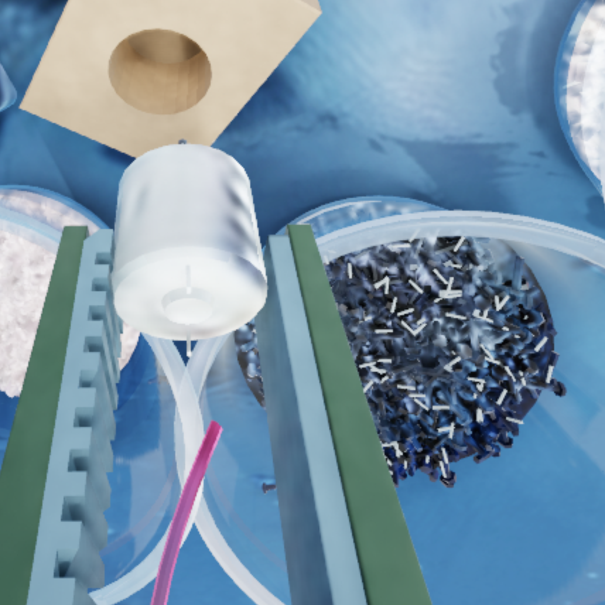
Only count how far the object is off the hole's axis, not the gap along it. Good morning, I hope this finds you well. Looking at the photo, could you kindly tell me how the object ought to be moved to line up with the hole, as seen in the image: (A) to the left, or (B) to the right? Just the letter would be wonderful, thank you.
A
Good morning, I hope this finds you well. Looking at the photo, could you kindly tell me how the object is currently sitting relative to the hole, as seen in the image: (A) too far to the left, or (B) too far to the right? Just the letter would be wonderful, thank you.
B
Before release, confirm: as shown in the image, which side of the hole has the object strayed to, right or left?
Right
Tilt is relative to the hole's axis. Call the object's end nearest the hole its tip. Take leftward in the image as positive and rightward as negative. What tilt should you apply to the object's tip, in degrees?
-4°
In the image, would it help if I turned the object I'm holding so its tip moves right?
Yes
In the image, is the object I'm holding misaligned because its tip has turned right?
No
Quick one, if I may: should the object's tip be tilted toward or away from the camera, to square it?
Toward
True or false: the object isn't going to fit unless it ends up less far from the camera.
False
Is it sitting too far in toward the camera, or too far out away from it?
Too far in toward the camera
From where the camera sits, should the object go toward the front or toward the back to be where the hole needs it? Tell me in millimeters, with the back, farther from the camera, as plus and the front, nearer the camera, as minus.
+1 mm
